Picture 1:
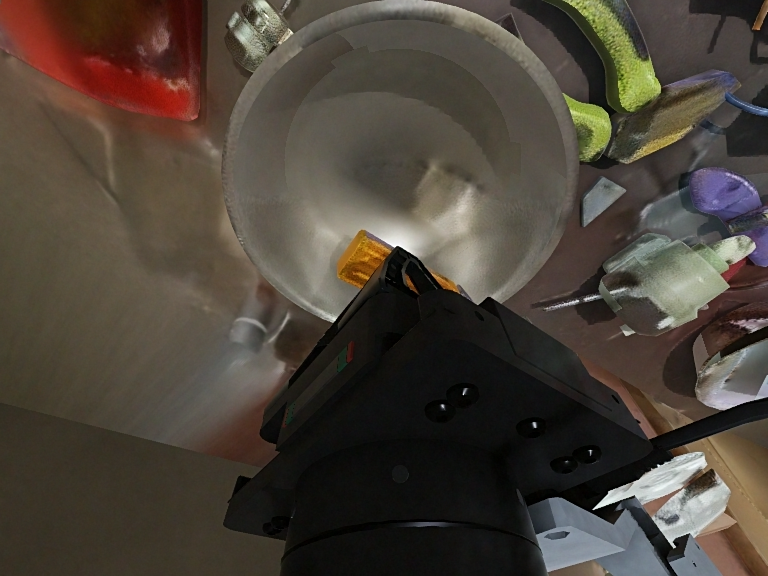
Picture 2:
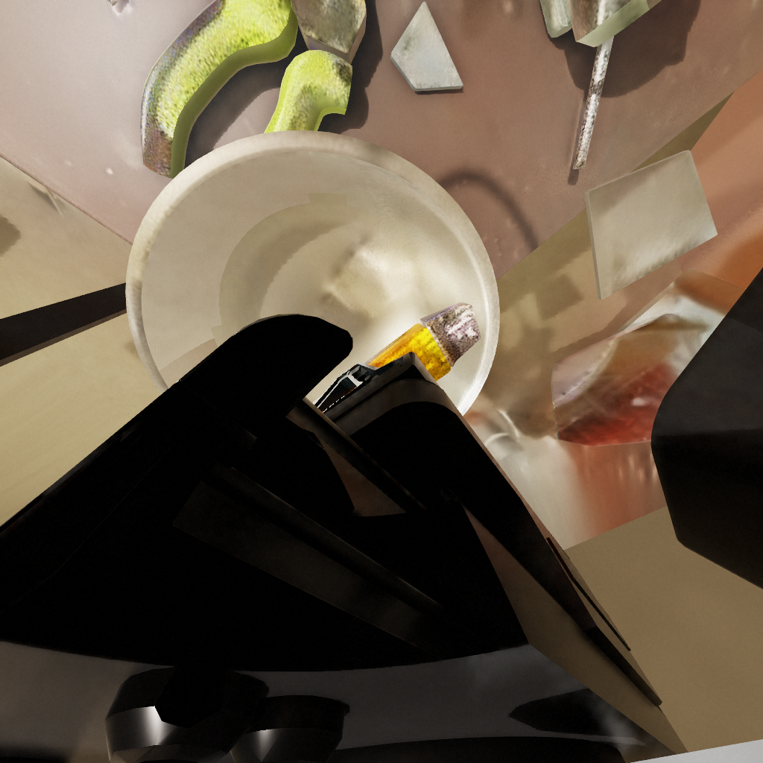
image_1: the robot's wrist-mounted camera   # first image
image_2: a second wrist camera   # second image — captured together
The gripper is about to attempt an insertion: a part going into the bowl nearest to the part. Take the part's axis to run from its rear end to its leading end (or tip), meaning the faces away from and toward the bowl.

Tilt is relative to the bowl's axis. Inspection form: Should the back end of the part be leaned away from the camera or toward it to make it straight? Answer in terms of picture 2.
The back end should be leaned 10° away from the camera.
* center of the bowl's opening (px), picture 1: [396, 223]
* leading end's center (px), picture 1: [413, 281]
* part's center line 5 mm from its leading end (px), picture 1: [415, 287]
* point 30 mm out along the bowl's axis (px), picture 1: [396, 257]
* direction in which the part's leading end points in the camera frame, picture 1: [-0.14, -0.61, 0.78]
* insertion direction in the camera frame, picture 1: [0.03, -0.65, 0.76]
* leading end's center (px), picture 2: [394, 370]
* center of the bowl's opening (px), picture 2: [331, 361]
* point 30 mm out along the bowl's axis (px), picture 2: [327, 396]
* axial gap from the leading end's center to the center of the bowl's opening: 12.4 mm
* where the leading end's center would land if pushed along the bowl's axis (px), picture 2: [391, 358]
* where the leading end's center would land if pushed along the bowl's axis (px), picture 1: [412, 267]
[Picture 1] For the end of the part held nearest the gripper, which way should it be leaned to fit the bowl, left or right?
left
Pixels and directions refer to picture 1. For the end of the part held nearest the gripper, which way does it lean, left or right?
right
